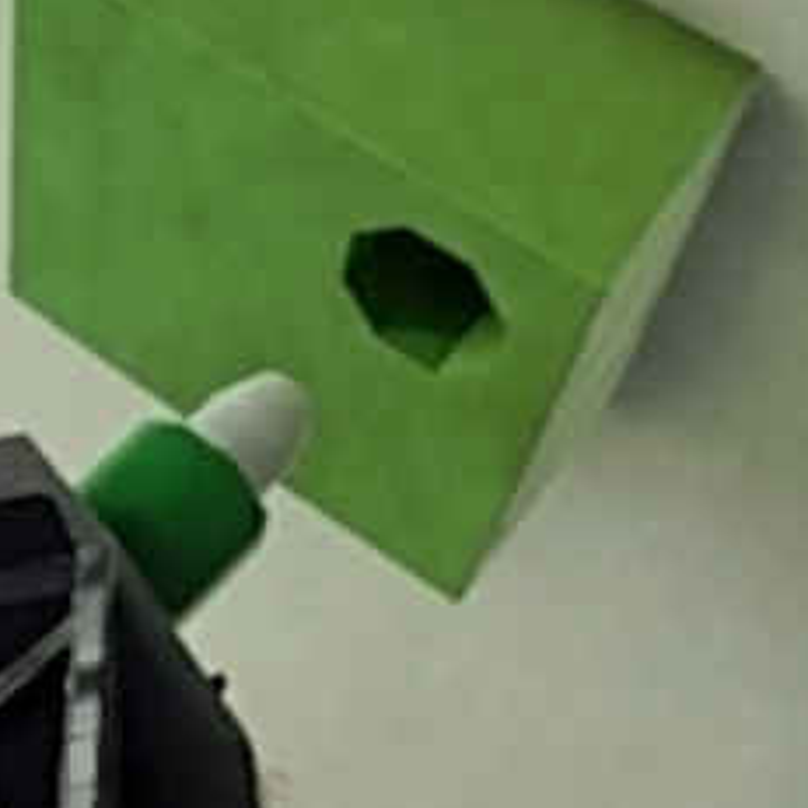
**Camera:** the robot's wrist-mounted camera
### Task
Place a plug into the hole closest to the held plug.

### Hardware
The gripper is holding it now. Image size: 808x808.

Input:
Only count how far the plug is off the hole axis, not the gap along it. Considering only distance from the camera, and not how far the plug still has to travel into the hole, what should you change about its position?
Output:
Move it closer to the camera
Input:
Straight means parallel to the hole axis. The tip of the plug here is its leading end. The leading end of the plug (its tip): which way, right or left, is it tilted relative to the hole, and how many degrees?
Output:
Right, 2°
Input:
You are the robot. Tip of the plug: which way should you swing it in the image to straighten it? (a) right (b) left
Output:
b
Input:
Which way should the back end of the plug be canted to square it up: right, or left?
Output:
It should be canted right.
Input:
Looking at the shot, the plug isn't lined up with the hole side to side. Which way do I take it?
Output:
Right
